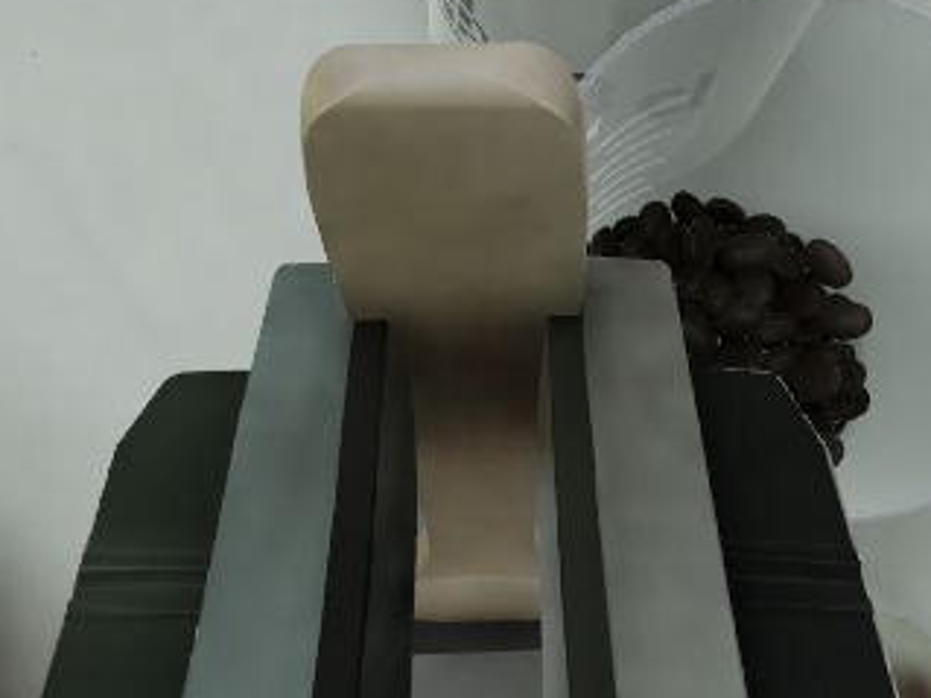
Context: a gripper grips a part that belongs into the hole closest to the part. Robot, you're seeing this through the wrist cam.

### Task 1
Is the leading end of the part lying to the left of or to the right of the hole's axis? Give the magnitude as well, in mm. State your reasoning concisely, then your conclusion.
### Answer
Leading end at (489, 612), hole at (489, 620)
Gap along the axis ≈ 3.2 mm
Pushed straight in, it lands at (491, 621)
Its miss has a component of 1.9 px to the right
Scale that way ≈ 7.06 px/mm
Offset = 1.9 / 7.06 = 0.3 mm
So: Right, 0.3 mm

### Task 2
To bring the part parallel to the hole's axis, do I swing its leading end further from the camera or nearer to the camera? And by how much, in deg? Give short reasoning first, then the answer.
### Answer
Leading end at (489, 612)
50 mm back along its center line: (482, 540)
If it were straight, that would be at (434, 426)
The difference has a component of 114.5 px nearer to the camera
At about 8.62 px/mm, that's 114.5 / 8.62 = 13.3 mm
Its tail end leans asin(13.3 / 50) = 15° that way, so its leading end points further from the camera
So: Nearer, 15°

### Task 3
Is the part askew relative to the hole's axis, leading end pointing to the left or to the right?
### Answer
Left
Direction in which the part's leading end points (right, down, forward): [0.00, 0.34, 0.94]
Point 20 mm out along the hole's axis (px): (471, 561)
